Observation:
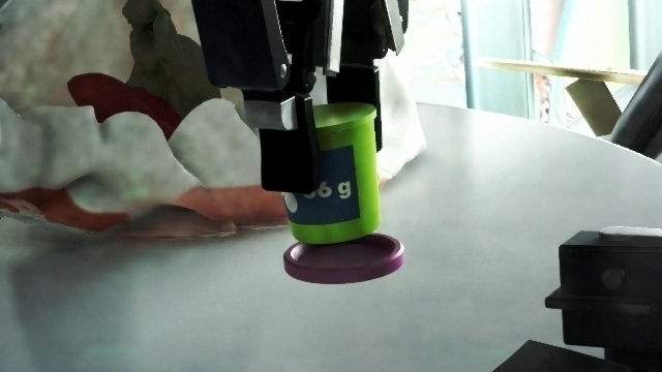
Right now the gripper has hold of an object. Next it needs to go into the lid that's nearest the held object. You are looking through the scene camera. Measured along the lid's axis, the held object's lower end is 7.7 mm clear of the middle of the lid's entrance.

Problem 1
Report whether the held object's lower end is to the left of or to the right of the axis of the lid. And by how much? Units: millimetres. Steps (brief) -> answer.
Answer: Lower end at (336, 230), lid at (343, 249)
Gap along the axis ≈ 7.7 mm
Pushed straight in, it lands at (337, 248)
Its miss has a component of 5.5 px to the left
Scale that way ≈ 2.51 px/mm
Offset = 5.5 / 2.51 = 2.2 mm
=> left, 2.2 mm
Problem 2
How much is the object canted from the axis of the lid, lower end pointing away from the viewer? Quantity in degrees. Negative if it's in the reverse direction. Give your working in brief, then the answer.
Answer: Lower end at (336, 230)
30 mm back along its center line: (325, 157)
If it were straight, that would be at (330, 156)
The difference has a component of 0.2 px away from the viewer
At about 0.57 px/mm, that's 0.2 / 0.57 = 0.4 mm
Its top leans asin(0.4 / 30) = 1° that way, so its lower end points toward the viewer
=> -1
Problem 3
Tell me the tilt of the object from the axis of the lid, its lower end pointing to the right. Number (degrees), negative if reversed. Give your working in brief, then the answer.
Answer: Lower end at (336, 230)
30 mm back along its center line: (325, 157)
If it were straight, that would be at (330, 156)
The difference has a component of 5.0 px to the left
At about 2.55 px/mm, that's 5.0 / 2.55 = 2.0 mm
Its top leans asin(2.0 / 30) = 4° that way, so its lower end points to the right
=> 4
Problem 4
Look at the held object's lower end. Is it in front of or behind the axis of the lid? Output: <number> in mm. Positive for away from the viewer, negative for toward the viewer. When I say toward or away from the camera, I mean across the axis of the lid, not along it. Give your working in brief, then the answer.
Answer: Lower end at (336, 230), lid at (343, 249)
Gap along the axis ≈ 7.7 mm
Pushed straight in, it lands at (337, 248)
Its miss has a component of 1.3 px away from the viewer
Scale that way ≈ 0.73 px/mm
Offset = 1.3 / 0.73 = 1.8 mm
=> 1.8
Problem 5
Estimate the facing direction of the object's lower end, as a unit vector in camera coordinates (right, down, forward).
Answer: [0.14, 0.96, 0.23]
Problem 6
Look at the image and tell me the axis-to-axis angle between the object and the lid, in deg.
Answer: 4°
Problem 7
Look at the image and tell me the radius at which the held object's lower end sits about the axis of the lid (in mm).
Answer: 2.9 mm
